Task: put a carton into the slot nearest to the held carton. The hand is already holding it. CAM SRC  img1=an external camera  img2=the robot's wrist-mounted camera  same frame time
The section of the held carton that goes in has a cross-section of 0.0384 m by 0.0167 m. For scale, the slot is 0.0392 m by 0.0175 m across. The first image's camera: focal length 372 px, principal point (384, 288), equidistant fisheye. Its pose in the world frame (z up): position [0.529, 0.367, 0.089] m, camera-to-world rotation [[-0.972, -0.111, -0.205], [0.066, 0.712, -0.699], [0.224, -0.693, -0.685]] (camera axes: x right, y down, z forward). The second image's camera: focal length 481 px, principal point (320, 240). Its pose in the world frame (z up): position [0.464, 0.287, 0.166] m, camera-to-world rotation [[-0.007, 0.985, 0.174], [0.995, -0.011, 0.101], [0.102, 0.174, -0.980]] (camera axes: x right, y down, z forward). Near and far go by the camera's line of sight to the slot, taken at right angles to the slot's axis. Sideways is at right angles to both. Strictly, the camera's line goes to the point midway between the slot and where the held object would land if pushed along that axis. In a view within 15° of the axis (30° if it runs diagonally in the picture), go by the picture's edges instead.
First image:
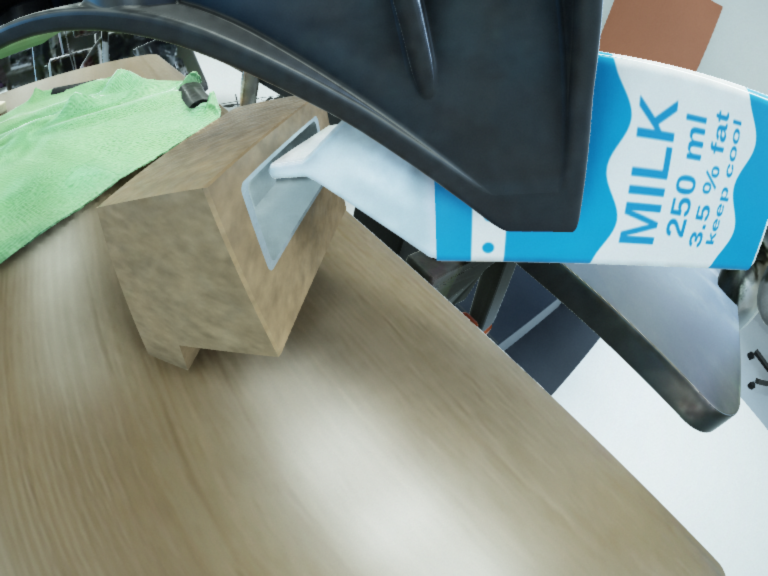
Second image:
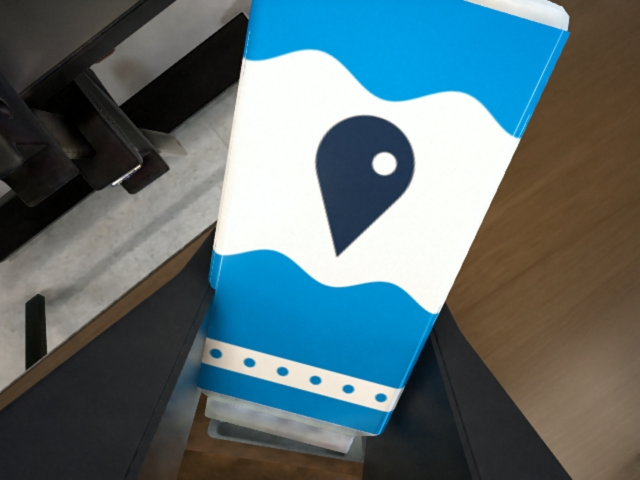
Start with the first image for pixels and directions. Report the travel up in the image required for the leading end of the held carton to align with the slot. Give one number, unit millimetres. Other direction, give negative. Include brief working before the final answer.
Leading end at (302, 147), slot at (295, 180)
Gap along the axis ≈ 1.6 mm
Pushed straight in, it lands at (296, 147)
Its miss has a component of 32.6 px up in the image
Scale that way ≈ 4.29 px/mm
Offset = 32.6 / 4.29 = 7.6 mm
=> -7.6

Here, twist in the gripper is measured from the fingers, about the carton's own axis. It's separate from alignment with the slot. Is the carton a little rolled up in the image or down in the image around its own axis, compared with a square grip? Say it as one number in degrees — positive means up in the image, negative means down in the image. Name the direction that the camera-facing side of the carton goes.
6

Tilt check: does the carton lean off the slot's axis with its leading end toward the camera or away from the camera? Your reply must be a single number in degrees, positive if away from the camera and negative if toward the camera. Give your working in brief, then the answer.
Leading end at (302, 147)
50 mm back along its center line: (528, 139)
If it were straight, that would be at (529, 138)
The difference has a component of 0.9 px away from the camera
At about 0.89 px/mm, that's 0.9 / 0.89 = 1.0 mm
Its rear end leans asin(1.0 / 50) = 1° that way, so its leading end points toward the camera
=> -1

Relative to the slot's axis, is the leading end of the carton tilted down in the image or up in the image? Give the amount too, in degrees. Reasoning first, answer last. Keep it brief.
Leading end at (302, 147)
50 mm back along its center line: (528, 139)
If it were straight, that would be at (529, 138)
The difference has a component of 1.3 px down in the image
At about 4.63 px/mm, that's 1.3 / 4.63 = 0.3 mm
Its rear end leans asin(0.3 / 50) = 0° that way
=> 0 degrees

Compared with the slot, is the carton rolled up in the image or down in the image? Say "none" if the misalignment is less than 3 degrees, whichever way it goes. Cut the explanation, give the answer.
Up

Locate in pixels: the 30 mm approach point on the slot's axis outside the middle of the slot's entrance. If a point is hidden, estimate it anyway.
(428, 173)

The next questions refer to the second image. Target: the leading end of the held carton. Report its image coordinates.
(276, 433)

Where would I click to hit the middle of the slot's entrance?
(292, 419)

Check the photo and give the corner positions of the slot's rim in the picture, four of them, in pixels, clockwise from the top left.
(226, 383), (358, 406), (364, 459), (215, 436)

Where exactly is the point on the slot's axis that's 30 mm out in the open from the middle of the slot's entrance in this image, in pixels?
(321, 337)

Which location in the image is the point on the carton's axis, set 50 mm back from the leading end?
(323, 274)

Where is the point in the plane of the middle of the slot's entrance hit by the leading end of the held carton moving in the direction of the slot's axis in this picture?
(275, 437)
